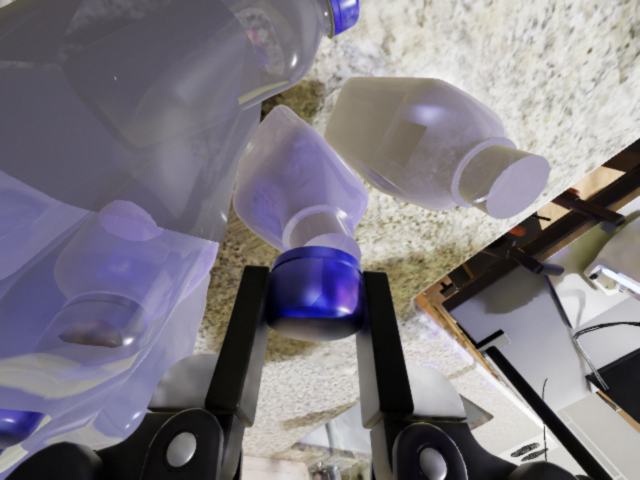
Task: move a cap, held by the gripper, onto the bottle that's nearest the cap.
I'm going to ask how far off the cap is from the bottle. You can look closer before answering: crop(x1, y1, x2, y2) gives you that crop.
crop(190, 170, 370, 350)
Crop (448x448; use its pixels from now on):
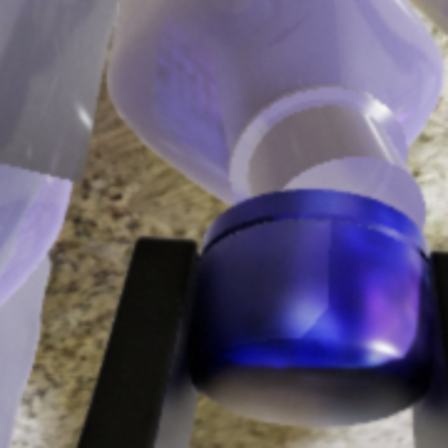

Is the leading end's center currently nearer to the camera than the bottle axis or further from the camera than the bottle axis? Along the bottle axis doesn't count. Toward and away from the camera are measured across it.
Nearer

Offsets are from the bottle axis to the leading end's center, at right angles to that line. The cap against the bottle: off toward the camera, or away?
toward the camera

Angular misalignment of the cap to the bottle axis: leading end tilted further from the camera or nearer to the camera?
Nearer

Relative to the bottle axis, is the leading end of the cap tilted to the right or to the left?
Right

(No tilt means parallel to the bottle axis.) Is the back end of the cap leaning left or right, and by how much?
Left, 18°

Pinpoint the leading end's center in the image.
x=315, y=255

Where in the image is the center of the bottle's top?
x=345, y=229

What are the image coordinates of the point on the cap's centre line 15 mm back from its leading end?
x=311, y=362

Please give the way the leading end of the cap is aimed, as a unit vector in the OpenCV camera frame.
[0.03, -0.78, 0.62]

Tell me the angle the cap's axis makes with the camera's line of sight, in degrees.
59°

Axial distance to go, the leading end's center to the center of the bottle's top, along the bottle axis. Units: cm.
0.81 cm

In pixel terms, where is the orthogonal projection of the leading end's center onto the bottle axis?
x=359, y=264

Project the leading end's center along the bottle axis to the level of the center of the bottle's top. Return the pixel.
x=304, y=220
